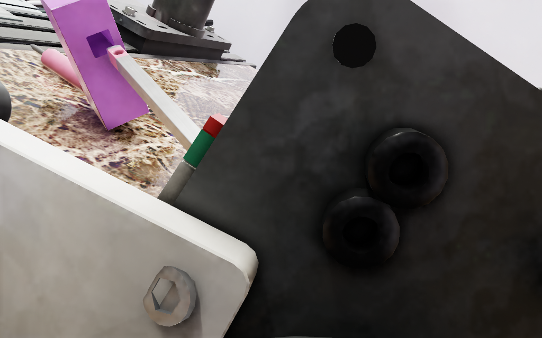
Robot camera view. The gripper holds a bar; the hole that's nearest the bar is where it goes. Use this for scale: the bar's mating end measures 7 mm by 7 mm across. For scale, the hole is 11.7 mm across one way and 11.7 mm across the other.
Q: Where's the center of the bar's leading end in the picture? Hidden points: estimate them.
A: x=111, y=49
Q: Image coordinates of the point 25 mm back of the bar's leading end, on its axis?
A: x=127, y=67
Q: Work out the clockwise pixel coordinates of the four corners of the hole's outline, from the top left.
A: x=85, y=37, x=108, y=28, x=116, y=50, x=95, y=58
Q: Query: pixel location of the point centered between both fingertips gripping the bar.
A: x=311, y=246
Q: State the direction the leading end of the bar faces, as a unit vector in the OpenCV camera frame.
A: [-0.54, -0.51, 0.67]
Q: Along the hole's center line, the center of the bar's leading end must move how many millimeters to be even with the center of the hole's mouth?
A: 0.4 mm
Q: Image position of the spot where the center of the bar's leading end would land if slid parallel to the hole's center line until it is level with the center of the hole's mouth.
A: x=110, y=48
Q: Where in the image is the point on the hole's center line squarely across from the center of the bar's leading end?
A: x=101, y=44
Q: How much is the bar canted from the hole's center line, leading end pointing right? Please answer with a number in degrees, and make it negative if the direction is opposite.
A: 0
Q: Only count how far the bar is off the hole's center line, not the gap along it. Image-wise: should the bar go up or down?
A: Up
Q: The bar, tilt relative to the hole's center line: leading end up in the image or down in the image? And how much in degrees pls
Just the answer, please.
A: 0°
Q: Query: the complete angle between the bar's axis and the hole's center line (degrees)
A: 1
